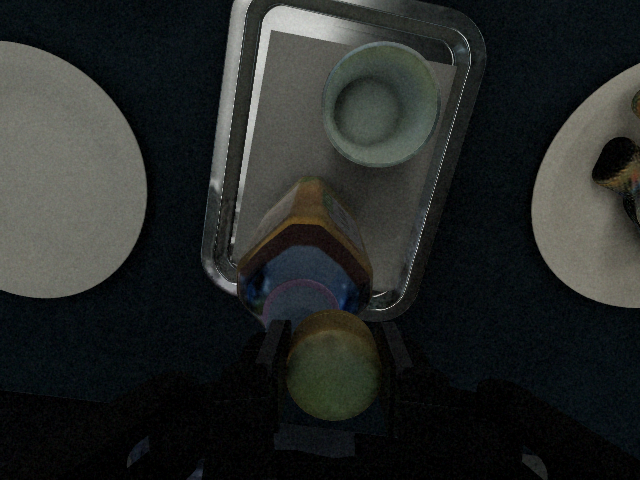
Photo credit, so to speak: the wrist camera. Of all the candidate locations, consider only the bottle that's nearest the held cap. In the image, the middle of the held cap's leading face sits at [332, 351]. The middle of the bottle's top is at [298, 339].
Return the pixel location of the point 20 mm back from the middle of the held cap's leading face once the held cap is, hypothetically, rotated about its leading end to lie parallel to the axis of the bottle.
[333, 384]
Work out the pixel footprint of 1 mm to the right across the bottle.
2.6
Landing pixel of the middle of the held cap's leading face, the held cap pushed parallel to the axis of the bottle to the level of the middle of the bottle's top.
[332, 338]
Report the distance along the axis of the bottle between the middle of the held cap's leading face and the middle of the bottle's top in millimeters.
8.9 mm
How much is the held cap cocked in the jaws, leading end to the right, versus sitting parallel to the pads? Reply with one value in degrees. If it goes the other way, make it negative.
-1
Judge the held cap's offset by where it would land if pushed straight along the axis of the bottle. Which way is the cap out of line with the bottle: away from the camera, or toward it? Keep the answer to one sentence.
It is out of line toward the camera.
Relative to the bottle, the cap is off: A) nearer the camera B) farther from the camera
A
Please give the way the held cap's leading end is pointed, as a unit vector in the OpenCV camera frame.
[0.02, -0.11, 0.99]
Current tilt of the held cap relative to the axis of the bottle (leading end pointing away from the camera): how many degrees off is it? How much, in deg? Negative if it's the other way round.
10
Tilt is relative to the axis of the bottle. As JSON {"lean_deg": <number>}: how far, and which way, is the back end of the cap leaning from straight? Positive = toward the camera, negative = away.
{"lean_deg": 10}
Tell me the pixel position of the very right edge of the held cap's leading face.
[375, 353]
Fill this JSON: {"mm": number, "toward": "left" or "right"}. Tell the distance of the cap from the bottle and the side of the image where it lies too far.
{"mm": 12.9, "toward": "right"}
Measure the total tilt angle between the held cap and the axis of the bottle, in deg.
10 deg
